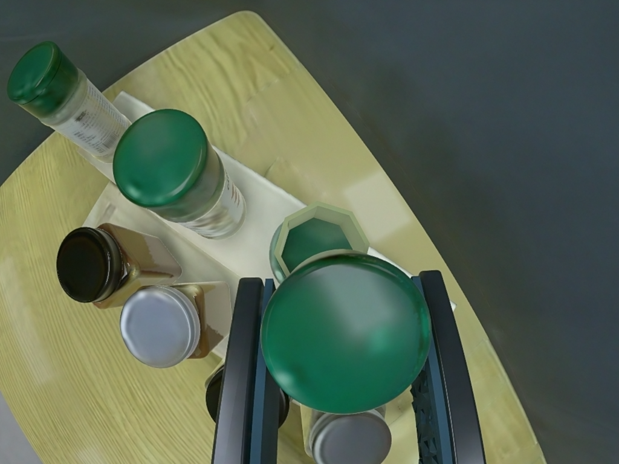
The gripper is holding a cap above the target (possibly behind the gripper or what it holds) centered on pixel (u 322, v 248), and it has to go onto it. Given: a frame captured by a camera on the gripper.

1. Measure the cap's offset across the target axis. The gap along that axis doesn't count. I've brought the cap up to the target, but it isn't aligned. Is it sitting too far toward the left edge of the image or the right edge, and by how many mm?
The right edge, 4.0 mm

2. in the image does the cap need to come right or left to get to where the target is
left

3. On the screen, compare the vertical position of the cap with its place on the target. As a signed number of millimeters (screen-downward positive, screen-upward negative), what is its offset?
+18.2 mm

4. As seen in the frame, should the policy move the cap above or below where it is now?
Above

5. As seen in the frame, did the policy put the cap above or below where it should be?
Below

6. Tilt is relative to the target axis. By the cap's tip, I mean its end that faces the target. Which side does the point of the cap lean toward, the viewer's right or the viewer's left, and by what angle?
The viewer's right, 5°

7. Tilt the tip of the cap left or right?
Left

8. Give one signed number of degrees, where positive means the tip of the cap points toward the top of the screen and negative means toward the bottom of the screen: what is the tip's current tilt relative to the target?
8
